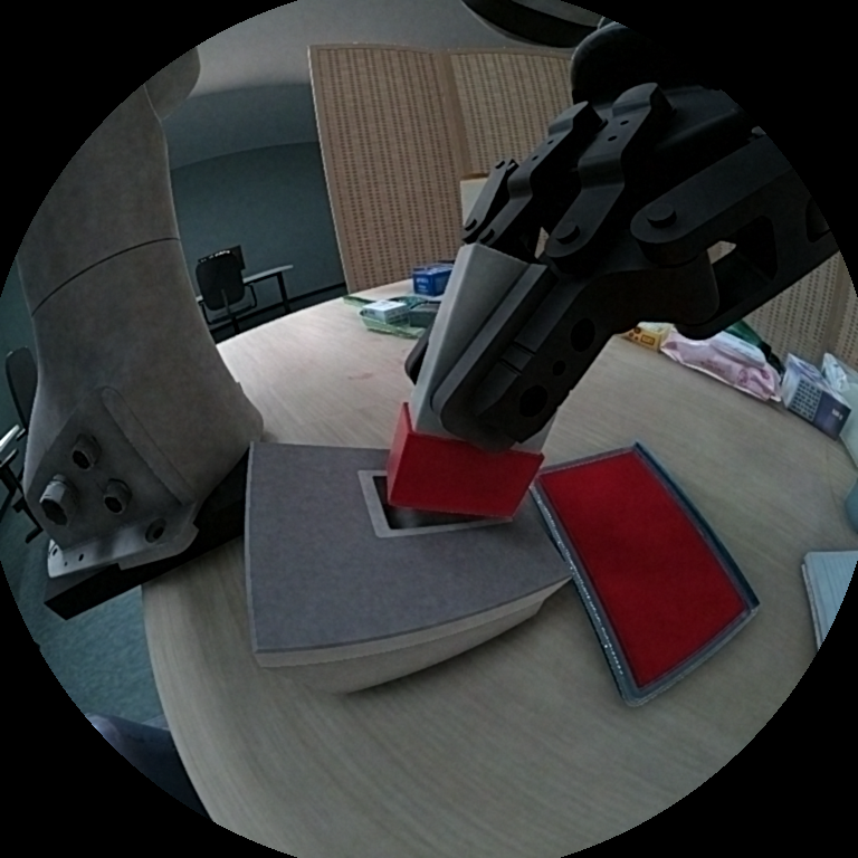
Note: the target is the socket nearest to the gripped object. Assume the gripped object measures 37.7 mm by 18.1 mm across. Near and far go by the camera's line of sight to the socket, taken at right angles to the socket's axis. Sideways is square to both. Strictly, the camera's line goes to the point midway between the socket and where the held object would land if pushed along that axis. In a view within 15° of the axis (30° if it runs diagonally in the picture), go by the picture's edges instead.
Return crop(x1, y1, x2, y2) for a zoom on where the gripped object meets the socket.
crop(290, 370, 540, 620)
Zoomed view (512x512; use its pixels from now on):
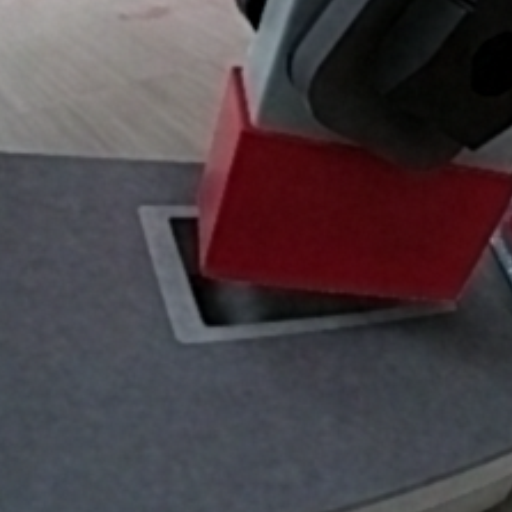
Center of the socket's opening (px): [306, 263]
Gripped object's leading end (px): [326, 250]
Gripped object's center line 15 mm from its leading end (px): [361, 165]
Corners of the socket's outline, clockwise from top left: [166, 216], [380, 215], [434, 302], [204, 328]
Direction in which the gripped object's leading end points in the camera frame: [-0.27, 0.86, 0.43]
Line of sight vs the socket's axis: 49 degrees
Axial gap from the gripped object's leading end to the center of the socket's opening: 5.1 mm
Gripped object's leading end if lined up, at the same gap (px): [320, 241]
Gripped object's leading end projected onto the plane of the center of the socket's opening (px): [313, 273]

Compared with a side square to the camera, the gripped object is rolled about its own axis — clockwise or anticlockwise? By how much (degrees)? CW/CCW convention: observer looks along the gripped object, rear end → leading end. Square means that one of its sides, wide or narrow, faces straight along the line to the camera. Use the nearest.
Anticlockwise, 25 degrees

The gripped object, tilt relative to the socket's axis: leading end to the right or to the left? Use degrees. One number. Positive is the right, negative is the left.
+7

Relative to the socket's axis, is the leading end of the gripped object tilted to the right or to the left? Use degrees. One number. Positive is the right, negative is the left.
+7

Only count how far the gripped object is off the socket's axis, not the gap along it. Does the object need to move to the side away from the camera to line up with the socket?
Yes

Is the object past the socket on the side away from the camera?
No

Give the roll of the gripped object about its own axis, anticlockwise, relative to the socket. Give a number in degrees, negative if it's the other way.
-16

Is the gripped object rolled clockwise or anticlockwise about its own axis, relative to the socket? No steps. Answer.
Clockwise

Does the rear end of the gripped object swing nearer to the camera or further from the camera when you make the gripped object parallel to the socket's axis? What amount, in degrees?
Nearer, 4 degrees
